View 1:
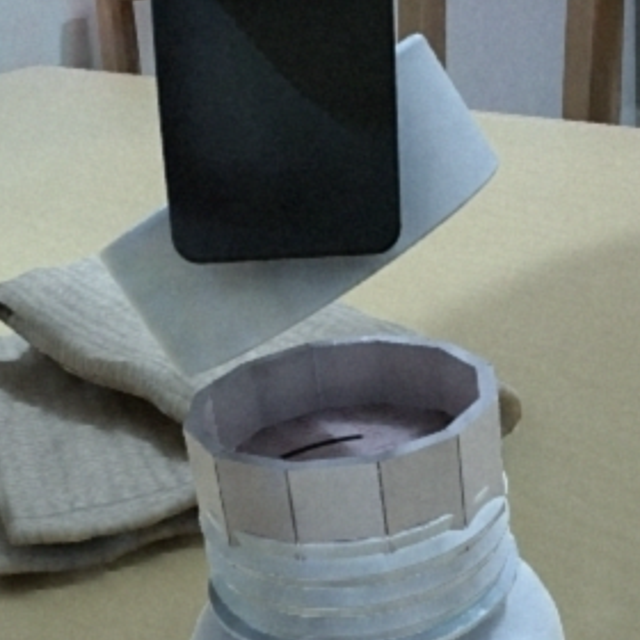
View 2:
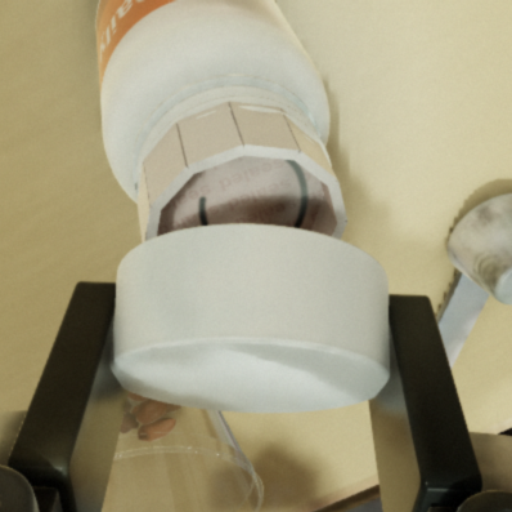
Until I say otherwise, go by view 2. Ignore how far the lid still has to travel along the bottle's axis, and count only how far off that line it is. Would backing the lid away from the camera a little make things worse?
No

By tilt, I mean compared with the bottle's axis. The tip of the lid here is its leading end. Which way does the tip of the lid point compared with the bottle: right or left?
Right

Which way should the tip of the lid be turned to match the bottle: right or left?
Left

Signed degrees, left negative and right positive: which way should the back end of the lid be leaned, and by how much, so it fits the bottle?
+17°

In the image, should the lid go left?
No

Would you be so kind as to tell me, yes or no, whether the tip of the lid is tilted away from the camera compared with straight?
No
